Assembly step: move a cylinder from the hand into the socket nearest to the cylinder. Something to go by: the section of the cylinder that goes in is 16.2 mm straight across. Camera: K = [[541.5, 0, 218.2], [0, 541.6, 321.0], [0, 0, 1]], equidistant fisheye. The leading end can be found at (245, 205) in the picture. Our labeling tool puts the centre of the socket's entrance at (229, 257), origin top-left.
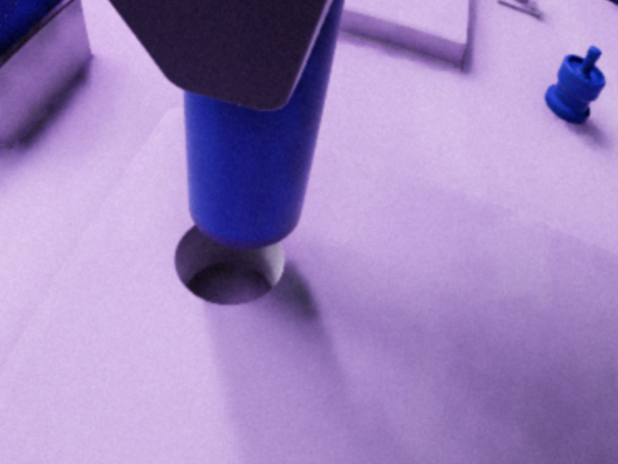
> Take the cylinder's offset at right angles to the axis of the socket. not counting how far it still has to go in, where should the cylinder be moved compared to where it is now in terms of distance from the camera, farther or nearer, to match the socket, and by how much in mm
nearer, 2 mm
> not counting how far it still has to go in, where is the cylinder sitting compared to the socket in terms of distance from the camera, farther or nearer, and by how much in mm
farther, 2 mm
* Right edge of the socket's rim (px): (283, 259)
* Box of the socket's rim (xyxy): [175, 216, 283, 303]
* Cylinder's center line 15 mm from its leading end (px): (251, 125)
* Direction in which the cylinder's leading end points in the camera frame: [-0.01, 0.47, 0.88]
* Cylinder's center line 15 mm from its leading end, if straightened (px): (248, 125)
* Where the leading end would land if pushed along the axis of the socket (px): (243, 247)
